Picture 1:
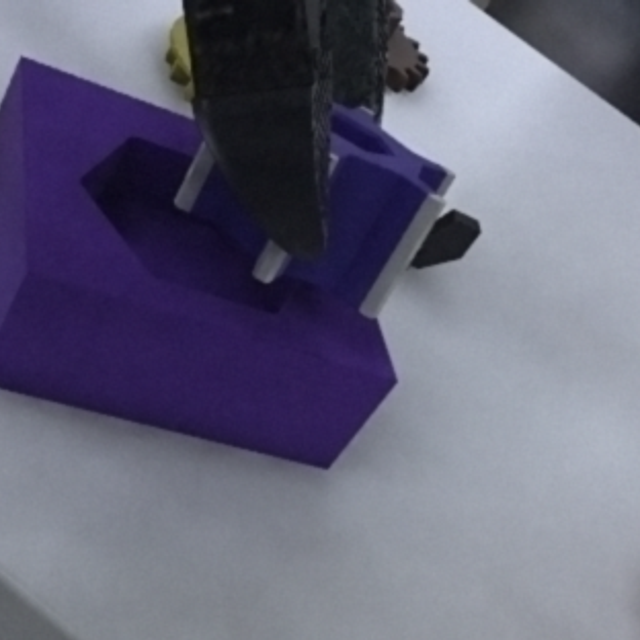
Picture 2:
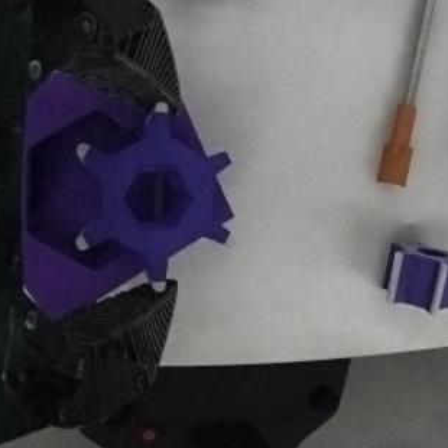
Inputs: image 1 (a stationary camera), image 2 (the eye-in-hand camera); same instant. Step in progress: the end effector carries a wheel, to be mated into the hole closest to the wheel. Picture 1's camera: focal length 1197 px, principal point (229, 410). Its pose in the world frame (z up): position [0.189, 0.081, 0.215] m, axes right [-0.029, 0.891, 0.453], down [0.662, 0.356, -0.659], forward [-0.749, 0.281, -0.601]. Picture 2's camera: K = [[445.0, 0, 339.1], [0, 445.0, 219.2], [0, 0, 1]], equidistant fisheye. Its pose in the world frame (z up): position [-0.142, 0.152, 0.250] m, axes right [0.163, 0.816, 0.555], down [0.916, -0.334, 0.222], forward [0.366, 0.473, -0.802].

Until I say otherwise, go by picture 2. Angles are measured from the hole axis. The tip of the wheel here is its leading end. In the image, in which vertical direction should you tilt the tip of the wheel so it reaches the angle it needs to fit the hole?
Up

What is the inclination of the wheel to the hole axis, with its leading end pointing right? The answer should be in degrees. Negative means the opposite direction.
2.6

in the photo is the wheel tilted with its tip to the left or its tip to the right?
right

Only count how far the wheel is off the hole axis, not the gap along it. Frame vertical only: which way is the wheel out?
Toward the bottom

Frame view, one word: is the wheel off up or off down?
down
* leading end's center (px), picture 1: (286, 244)
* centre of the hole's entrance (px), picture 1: (201, 221)
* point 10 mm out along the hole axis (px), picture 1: (217, 194)
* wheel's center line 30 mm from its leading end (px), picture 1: (337, 151)
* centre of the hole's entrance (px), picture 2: (95, 192)
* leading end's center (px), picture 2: (148, 197)
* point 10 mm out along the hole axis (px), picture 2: (96, 196)
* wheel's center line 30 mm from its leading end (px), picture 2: (155, 197)
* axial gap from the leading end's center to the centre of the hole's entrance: 0.0094 m
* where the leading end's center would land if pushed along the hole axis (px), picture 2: (144, 193)
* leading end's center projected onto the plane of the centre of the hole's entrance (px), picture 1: (270, 268)
